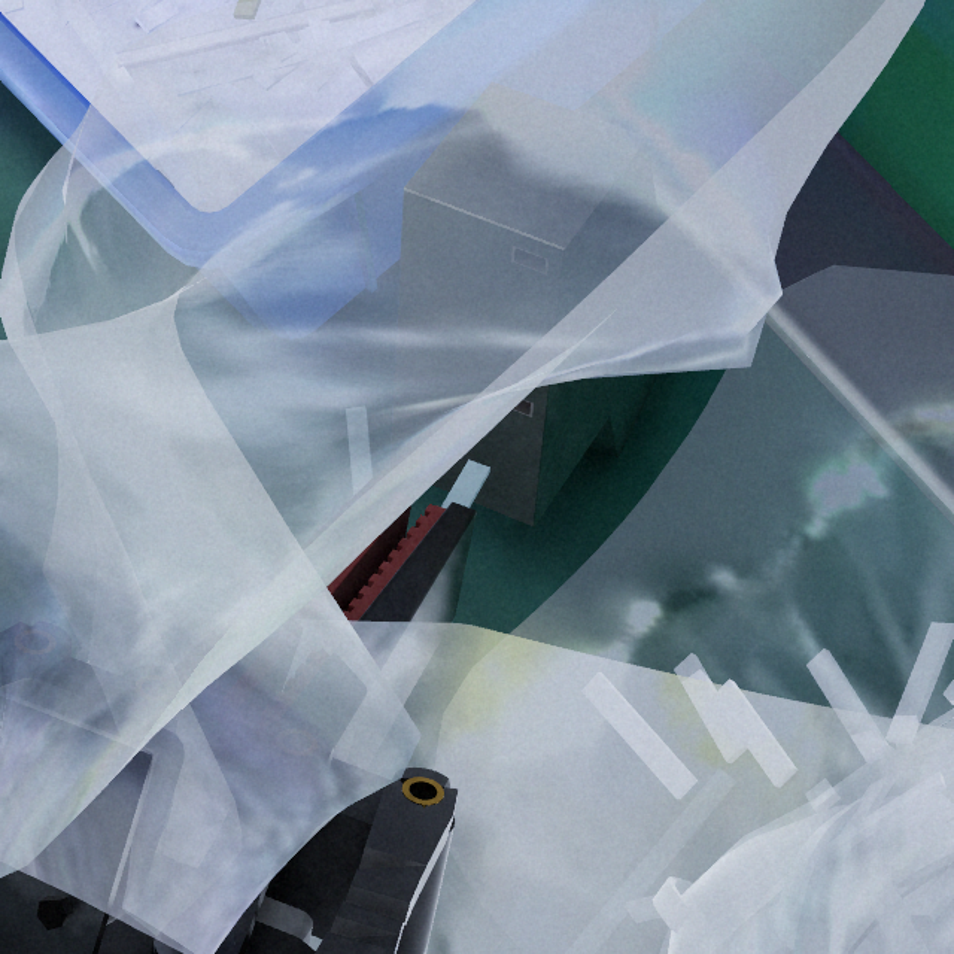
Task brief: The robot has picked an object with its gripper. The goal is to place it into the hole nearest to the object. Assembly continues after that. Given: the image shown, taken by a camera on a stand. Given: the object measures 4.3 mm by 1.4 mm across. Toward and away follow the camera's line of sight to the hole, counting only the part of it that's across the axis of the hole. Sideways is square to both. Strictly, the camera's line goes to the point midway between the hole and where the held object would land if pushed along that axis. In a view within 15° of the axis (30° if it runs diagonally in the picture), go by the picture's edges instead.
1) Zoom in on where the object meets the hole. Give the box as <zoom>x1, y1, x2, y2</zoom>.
<zoom>400, 370, 560, 530</zoom>
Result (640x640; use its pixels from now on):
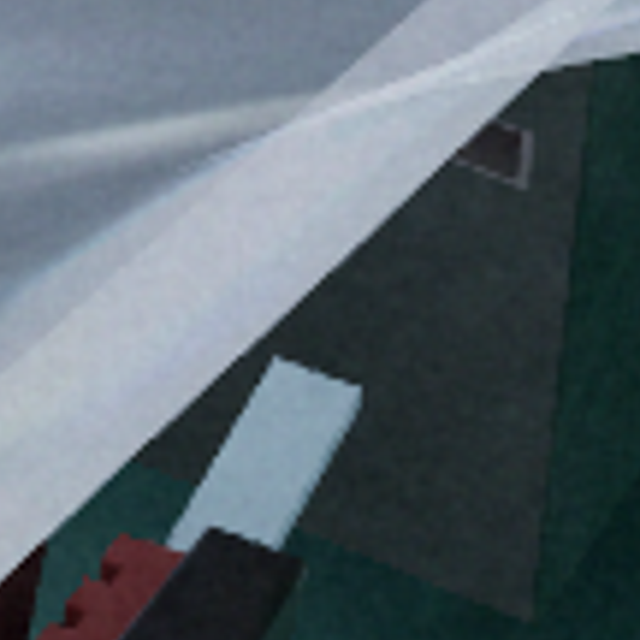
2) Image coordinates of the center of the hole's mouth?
[462, 135]
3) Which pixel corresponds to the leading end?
[316, 383]
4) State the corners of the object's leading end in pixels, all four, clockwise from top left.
[274, 357], [361, 388], [358, 409], [271, 379]
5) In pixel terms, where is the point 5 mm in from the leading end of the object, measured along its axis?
[276, 453]
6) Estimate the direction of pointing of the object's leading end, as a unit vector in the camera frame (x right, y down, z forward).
[0.37, -0.64, 0.67]
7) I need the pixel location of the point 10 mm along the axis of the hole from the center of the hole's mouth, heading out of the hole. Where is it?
[367, 267]
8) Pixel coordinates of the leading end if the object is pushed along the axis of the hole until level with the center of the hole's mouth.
[492, 137]
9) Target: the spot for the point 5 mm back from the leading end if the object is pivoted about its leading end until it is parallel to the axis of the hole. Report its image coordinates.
[267, 452]
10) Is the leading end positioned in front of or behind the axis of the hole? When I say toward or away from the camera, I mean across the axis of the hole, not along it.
in front
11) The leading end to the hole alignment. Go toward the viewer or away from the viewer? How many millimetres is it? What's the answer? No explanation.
away, 1.1 mm
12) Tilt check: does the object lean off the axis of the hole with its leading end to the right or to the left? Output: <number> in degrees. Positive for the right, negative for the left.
-4.1
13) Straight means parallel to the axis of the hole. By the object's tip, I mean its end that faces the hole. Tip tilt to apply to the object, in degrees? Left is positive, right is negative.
-4.1°
